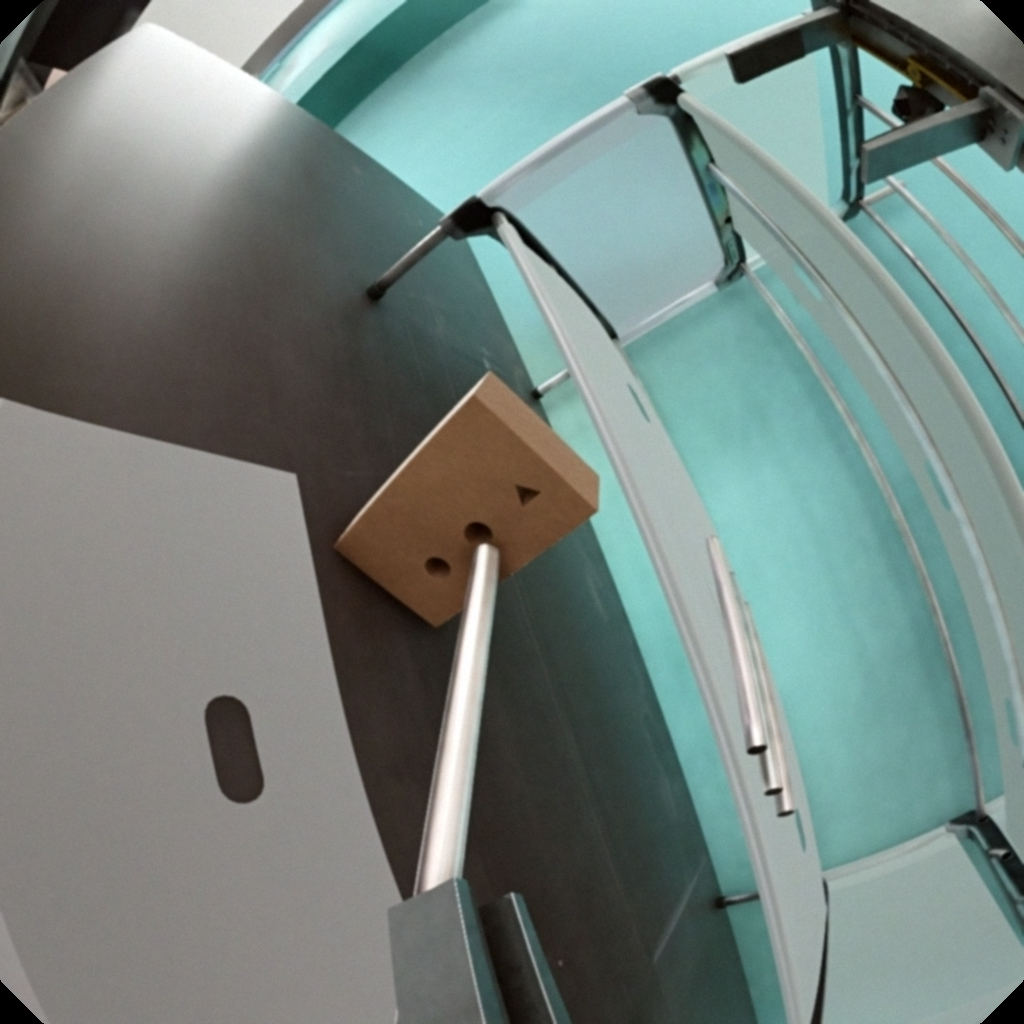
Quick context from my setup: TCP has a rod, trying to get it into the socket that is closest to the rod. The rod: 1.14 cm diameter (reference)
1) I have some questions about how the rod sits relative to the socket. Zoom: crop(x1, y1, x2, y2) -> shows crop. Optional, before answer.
crop(440, 490, 570, 620)
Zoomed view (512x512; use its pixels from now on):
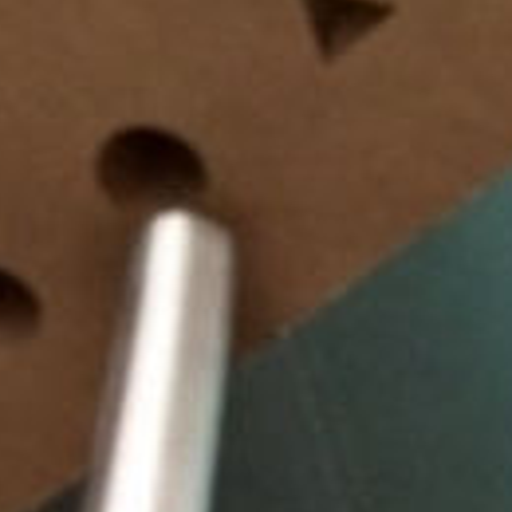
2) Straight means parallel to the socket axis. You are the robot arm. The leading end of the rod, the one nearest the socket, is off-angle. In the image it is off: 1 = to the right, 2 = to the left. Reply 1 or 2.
2
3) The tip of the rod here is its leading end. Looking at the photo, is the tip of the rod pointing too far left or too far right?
It's pointing too far left.
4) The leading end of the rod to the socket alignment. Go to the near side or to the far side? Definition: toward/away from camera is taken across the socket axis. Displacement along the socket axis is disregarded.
Near side
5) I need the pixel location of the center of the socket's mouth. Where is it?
(151, 174)
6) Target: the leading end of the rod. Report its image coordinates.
(185, 254)
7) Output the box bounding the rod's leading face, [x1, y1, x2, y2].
[133, 214, 236, 293]
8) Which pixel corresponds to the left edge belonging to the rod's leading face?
(134, 240)
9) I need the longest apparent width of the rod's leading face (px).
104
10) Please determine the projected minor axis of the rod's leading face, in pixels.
78
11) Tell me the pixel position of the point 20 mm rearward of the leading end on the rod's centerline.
(165, 382)
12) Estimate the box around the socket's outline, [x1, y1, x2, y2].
[95, 126, 208, 221]
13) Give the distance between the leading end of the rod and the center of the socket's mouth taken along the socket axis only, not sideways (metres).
0.004
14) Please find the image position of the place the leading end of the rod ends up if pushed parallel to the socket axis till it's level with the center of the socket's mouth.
(191, 235)
